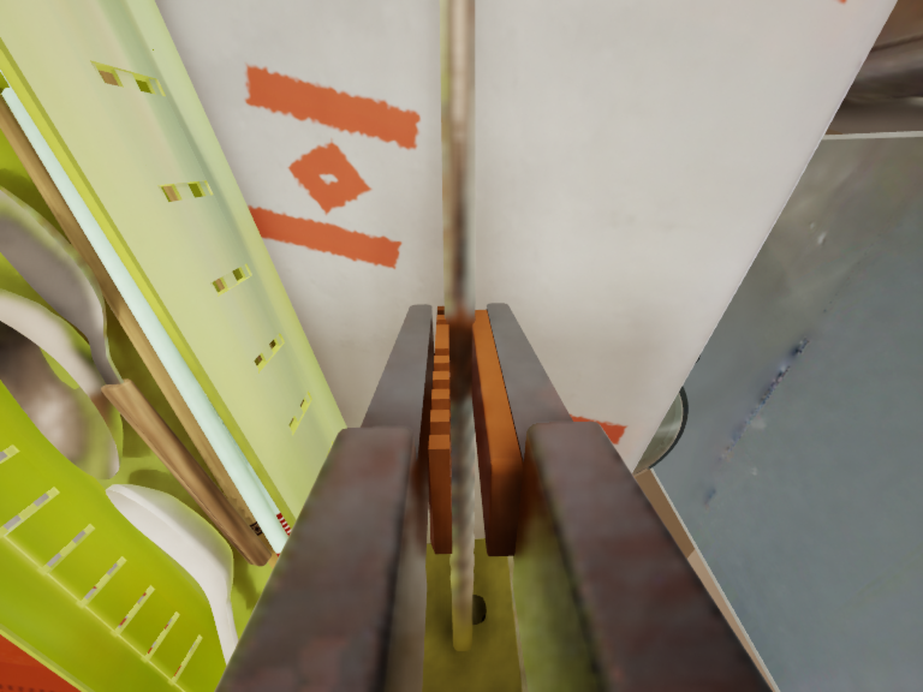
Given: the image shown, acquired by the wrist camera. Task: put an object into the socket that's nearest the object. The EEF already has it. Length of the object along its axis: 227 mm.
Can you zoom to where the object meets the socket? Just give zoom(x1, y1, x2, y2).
zoom(370, 522, 540, 692)
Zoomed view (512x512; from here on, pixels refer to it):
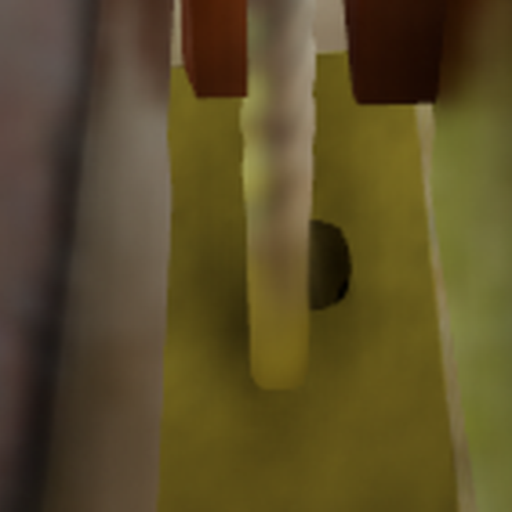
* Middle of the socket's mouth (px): [314, 264]
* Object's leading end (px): [279, 361]
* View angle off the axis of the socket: 12 degrees
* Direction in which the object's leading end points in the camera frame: [0.00, 0.91, 0.42]
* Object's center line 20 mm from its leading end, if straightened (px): [229, 339]
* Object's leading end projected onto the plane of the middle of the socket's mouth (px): [286, 364]
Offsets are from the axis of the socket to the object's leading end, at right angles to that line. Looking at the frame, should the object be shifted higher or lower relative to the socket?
Higher
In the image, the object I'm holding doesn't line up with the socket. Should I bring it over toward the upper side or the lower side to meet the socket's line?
upper
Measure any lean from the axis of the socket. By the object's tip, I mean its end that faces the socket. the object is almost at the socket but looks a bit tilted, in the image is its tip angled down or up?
its tip is angled down.
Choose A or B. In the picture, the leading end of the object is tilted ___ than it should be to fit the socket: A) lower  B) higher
A
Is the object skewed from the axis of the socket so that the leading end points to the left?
Yes
